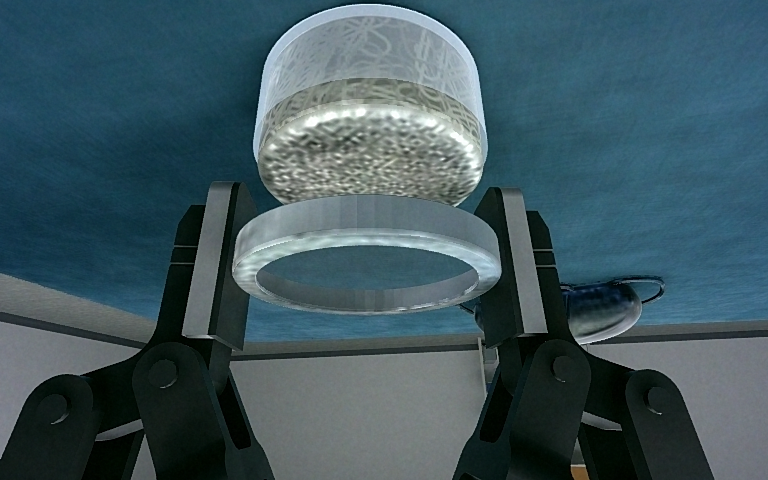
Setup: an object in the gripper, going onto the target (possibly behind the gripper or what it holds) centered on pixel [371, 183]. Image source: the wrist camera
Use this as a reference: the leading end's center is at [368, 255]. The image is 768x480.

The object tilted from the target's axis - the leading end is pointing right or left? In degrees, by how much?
0°
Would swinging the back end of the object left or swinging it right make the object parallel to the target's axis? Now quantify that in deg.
0°
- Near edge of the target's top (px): [372, 106]
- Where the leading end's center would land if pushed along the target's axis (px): [368, 193]
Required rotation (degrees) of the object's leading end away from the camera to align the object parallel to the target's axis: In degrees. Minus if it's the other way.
0
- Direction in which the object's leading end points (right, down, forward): [-0.02, -0.92, 0.39]
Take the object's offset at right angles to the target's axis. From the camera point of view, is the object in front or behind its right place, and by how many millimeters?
Behind, 5 mm
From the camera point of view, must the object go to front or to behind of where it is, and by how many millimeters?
To front, 5 mm
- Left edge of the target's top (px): [259, 182]
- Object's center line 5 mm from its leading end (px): [368, 275]
